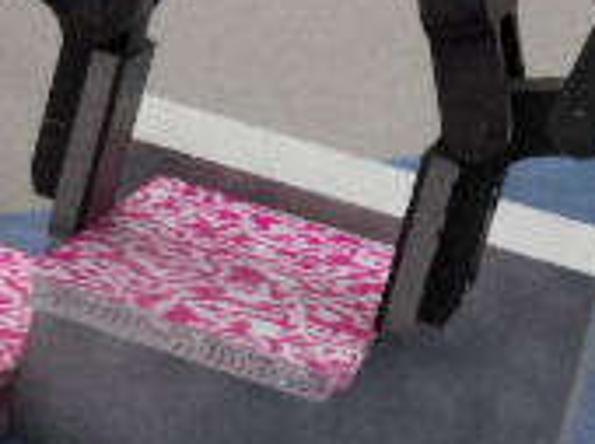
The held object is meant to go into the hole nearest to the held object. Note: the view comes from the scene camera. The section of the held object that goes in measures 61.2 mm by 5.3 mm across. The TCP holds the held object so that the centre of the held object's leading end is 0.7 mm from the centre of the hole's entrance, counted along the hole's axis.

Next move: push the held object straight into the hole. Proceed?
Yes. It's lined up and straight, so push it straight in.
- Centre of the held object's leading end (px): [288, 227]
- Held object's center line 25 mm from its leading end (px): [260, 256]
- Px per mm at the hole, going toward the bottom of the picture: 4.9
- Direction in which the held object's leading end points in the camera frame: [0.31, -0.17, 0.93]
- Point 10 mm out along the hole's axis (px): [276, 240]
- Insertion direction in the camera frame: [0.32, -0.17, 0.93]
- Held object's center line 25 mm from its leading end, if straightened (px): [258, 257]
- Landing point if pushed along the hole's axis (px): [289, 227]
